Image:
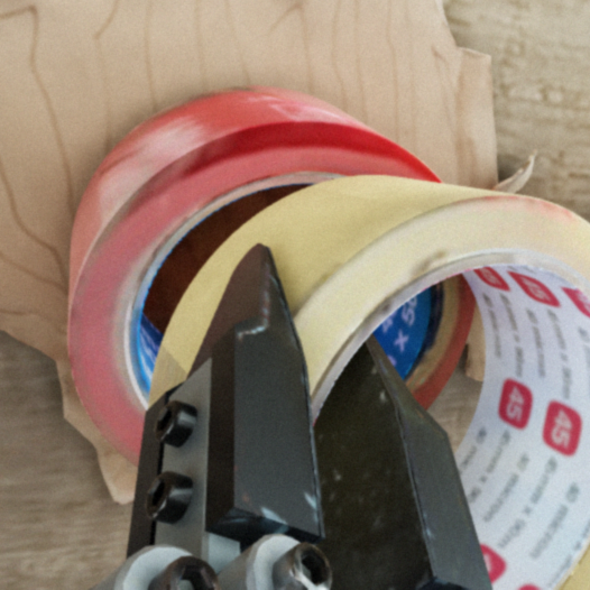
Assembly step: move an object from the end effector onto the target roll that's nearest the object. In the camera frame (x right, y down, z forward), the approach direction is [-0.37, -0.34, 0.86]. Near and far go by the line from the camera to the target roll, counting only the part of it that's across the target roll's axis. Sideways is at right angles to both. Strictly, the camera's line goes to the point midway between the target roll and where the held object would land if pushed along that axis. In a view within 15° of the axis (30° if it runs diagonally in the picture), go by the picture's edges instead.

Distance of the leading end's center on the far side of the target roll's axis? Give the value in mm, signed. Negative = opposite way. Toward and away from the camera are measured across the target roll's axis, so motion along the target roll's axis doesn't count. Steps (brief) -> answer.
Leading end at [362, 384], target roll at [295, 327]
Gap along the axis ≈ 13.2 mm
Pushed straight on, it lands at [344, 356]
Its miss has a component of 50.8 px away from the camera
Scale that way ≈ 3.3 px/mm
Offset = 50.8 / 3.3 = 15.4 mm
Final answer: 15.4
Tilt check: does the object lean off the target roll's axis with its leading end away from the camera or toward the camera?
Away
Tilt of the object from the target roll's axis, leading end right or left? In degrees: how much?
Left, 13°
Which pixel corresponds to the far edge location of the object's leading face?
[447, 516]
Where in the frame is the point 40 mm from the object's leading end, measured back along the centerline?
[464, 453]
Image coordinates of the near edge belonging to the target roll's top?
[184, 152]
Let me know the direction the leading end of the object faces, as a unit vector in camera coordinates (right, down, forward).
[-0.51, -0.14, 0.85]
